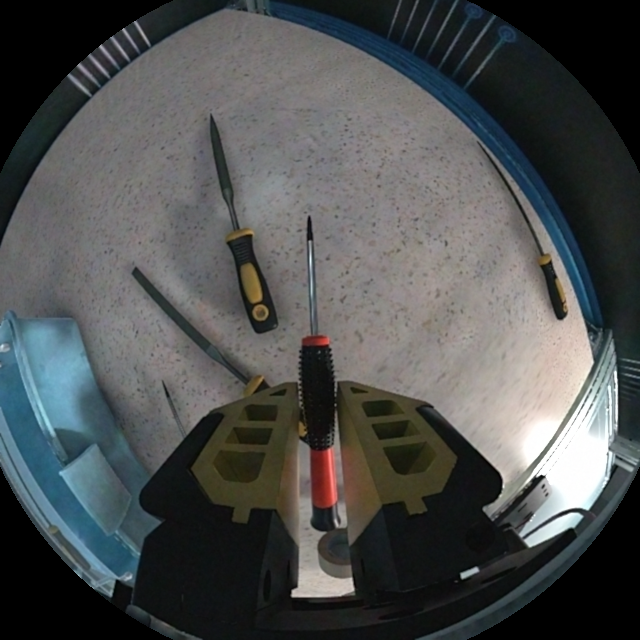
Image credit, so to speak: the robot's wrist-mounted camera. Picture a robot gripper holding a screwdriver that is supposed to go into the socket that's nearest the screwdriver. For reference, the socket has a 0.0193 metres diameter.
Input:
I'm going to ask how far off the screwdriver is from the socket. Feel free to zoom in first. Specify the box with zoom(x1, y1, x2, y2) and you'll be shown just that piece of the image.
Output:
zoom(220, 460, 380, 620)
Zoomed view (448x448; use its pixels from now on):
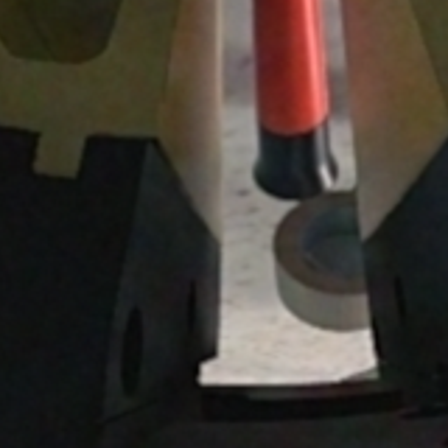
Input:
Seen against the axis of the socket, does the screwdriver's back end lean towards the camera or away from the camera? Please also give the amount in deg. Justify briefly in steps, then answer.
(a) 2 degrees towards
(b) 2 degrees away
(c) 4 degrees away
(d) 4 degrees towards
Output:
If it were straight, the screwdriver would be seen about 39° from end-on
It's seen about 43° from end-on
Its back end leans 43 - 39 = 4° away from the camera, so its leading end points towards the camera
Answer: c
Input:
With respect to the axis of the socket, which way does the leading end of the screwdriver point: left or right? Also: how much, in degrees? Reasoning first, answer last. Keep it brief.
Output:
Leading end at x=295, y=176
30 mm back along its center line: x=288, y=55
If it were straight, that would be at x=289, y=64
The difference has a component of 1.9 px left
At about 6.36 px/mm, that's 1.9 / 6.36 = 0.3 mm
Its back end leans asin(0.3 / 30) = 1° that way, so its leading end points right
Answer: 1 degree right
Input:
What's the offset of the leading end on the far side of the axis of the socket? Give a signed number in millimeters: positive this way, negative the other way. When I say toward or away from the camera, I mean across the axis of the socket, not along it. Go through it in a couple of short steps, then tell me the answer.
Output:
Leading end at x=295, y=176, socket at x=347, y=239
Gap along the axis ≈ 32.5 mm
Pushed straight in, it lands at x=300, y=262
Its miss has a component of 21.4 px towards the camera
Scale that way ≈ 3.49 px/mm
Offset = 21.4 / 3.49 = 6.1 mm
Answer: -6.1
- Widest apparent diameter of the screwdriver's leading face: 87 px
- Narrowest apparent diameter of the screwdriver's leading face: 56 px
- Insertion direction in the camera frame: [0.04, 1.00, 0.05]
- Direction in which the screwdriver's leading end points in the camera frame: [0.05, 1.00, -0.02]
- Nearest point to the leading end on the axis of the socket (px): x=349, y=151
